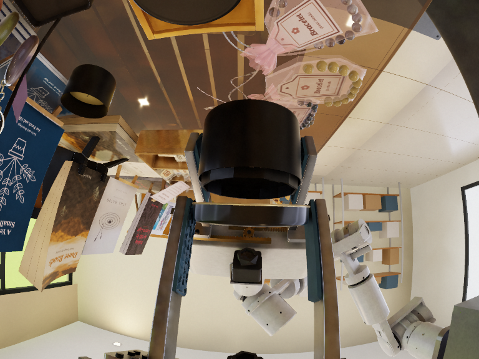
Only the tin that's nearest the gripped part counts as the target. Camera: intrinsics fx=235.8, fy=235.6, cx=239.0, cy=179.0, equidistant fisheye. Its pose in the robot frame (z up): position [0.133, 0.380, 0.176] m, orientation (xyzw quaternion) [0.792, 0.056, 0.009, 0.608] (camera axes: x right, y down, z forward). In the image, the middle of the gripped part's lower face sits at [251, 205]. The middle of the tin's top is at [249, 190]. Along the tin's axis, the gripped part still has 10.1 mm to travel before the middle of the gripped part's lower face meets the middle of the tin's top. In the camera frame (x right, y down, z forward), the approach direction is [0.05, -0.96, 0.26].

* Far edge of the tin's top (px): [249, 199]
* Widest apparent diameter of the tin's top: 96 px
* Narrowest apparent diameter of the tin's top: 21 px
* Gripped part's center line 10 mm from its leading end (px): [250, 222]
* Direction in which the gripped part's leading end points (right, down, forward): [0.03, -0.99, 0.13]
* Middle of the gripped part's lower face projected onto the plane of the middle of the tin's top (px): [251, 187]
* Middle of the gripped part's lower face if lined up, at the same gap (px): [248, 206]
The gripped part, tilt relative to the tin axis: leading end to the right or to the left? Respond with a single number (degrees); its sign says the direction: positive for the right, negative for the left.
-1
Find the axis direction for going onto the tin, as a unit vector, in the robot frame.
[0.00, 0.00, -1.00]
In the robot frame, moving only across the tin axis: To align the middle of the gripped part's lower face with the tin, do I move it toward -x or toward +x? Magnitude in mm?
-x, 1 mm
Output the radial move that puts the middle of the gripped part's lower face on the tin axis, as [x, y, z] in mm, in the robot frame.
[-0.5, -7.6, 0.0]
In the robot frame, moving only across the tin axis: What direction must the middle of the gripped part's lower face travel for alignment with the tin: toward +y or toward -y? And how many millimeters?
Can't tell exactly from this view: probably between 10 mm -y and 1 mm +y. I'd look again from closer, or from another side.
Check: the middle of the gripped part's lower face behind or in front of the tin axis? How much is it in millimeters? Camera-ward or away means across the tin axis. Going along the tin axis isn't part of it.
Hard to tell from this view: probably between 17 mm in front and 5 mm in front. A closer look or another angle would help.
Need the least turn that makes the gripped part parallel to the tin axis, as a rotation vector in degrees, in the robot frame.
[-7, -2, 0]
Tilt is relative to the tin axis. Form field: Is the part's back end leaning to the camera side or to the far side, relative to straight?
The back end leans 8° to the far side.
